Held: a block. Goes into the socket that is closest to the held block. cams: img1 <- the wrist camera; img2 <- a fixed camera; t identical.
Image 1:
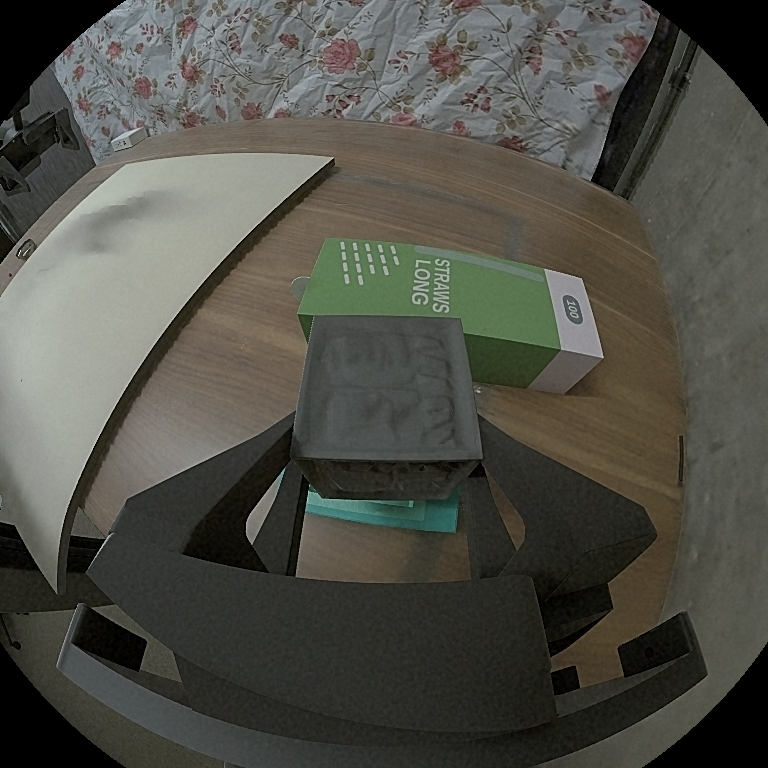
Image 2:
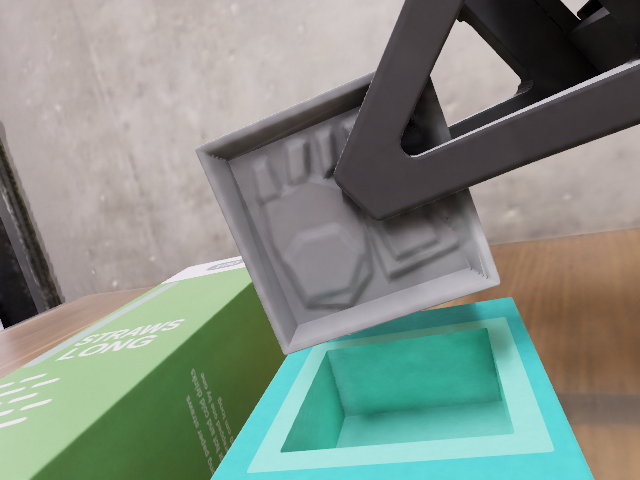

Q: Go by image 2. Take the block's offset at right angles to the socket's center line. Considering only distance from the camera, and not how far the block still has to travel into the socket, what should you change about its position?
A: Move it closer to the camera
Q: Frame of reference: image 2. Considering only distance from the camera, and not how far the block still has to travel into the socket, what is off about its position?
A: It is too far from the camera
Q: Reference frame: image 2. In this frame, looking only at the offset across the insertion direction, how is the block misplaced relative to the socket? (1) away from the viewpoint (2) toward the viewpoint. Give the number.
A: 1
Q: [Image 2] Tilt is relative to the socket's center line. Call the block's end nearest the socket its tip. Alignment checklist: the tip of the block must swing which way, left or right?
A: left
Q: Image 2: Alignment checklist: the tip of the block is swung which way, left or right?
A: right
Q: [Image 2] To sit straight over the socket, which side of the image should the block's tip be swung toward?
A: Left
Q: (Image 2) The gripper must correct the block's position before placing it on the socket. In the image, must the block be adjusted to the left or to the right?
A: To the left
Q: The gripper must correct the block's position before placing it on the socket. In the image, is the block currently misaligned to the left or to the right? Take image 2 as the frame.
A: To the right
